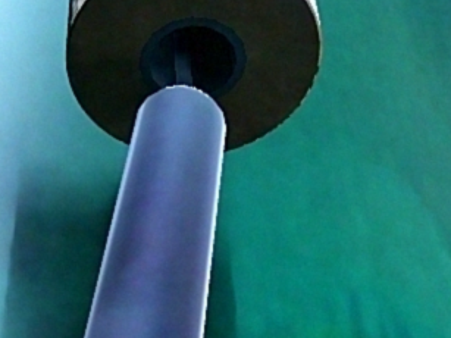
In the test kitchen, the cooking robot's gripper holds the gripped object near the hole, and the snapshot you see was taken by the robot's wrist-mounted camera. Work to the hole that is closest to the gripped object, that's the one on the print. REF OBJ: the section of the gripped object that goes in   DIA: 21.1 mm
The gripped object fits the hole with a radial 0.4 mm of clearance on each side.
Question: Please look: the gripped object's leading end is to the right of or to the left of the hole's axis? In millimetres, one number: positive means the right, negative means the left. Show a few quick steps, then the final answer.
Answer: Leading end at (181,117), hole at (192,62)
Gap along the axis ≈ 21.6 mm
Pushed straight in, it lands at (178,62)
Its miss has a component of 13.8 px to the left
Scale that way ≈ 3.95 px/mm
Offset = 13.8 / 3.95 = 3.5 mm
Answer: -3.5

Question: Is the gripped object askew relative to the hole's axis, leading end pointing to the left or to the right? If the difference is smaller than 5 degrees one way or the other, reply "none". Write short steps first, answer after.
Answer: Leading end at (181,117)
50 mm back along its center line: (159,246)
If it were straight, that would be at (189,273)
The difference has a component of 28.2 px to the left
At about 4.88 px/mm, that's 28.2 / 4.88 = 5.8 mm
Its rear end leans asin(5.8 / 50) = 7° that way, so its leading end points to the right
Answer: Right

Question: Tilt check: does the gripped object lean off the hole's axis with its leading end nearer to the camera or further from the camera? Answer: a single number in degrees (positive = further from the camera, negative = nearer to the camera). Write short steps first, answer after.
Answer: If it were straight, the gripped object would be seen about 40° from end-on
It's seen about 32° from end-on
Its rear end leans 40 - 32 = 8° nearer to the camera, so its leading end points further from the camera
Answer: 8
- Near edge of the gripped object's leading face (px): (180,82)
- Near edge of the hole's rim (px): (190,25)
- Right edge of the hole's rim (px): (236,59)
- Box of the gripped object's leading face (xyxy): [143, 83, 220, 150]
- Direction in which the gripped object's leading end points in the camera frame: [0.16, -0.65, 0.75]
